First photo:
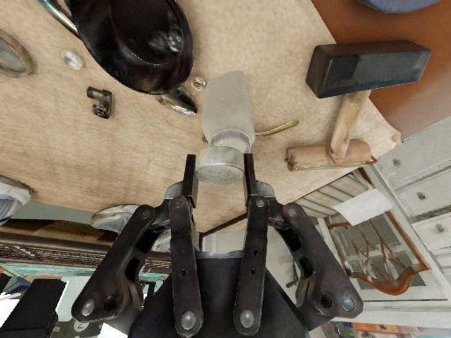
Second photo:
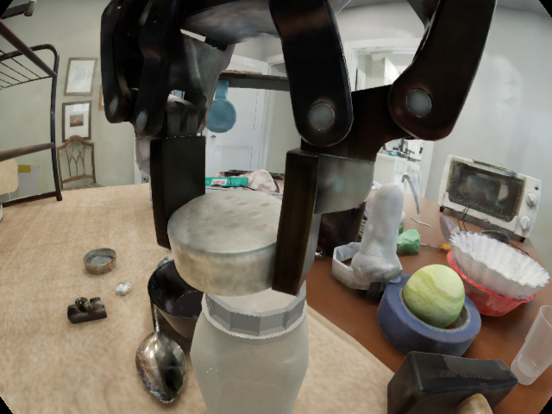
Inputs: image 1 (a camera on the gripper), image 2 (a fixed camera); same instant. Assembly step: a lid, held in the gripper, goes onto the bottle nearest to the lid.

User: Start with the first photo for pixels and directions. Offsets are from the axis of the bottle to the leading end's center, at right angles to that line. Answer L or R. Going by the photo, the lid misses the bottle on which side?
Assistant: L
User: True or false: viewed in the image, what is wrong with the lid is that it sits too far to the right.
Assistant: False
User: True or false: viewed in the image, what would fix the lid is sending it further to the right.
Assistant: True
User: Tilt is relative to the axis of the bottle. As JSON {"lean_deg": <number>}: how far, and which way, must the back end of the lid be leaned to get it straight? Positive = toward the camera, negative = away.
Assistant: {"lean_deg": 10}
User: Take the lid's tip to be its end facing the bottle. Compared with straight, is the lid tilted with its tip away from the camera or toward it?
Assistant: It's tilted with its tip toward the camera.
